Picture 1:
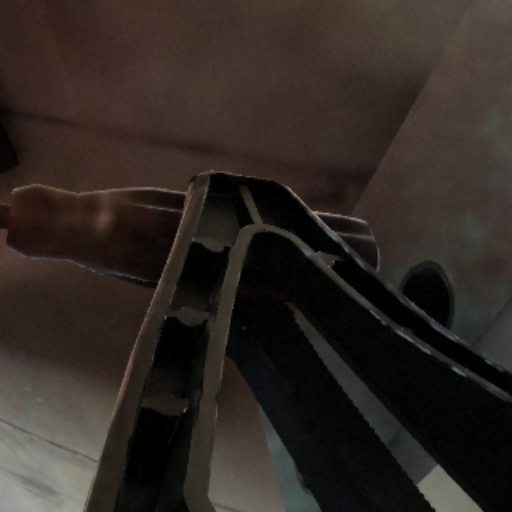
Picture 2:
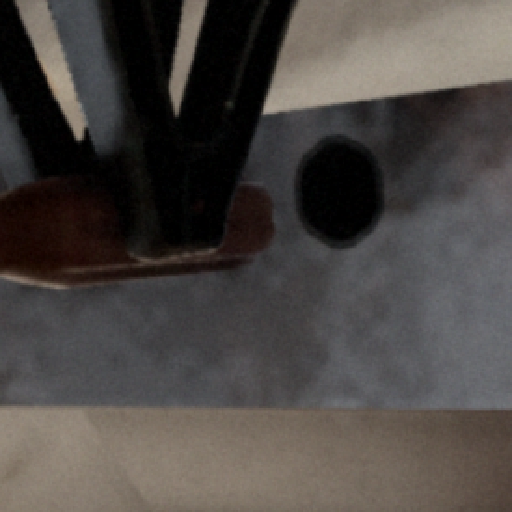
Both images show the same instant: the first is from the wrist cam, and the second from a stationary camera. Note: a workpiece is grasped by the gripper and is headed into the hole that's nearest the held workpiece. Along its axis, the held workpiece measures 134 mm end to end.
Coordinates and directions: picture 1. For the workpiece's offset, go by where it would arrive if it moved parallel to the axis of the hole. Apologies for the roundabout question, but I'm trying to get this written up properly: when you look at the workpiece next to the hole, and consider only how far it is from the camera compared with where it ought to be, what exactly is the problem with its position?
It's too close to the camera
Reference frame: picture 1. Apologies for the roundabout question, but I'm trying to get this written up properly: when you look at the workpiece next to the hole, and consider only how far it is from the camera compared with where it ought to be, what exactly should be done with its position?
Move it farther from the camera
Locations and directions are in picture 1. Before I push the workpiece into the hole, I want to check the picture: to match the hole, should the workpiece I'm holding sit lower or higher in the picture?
lower
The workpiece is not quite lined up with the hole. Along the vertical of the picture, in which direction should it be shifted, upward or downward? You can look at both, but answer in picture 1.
Downward
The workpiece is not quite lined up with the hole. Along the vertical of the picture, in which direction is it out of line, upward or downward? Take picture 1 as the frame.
Upward
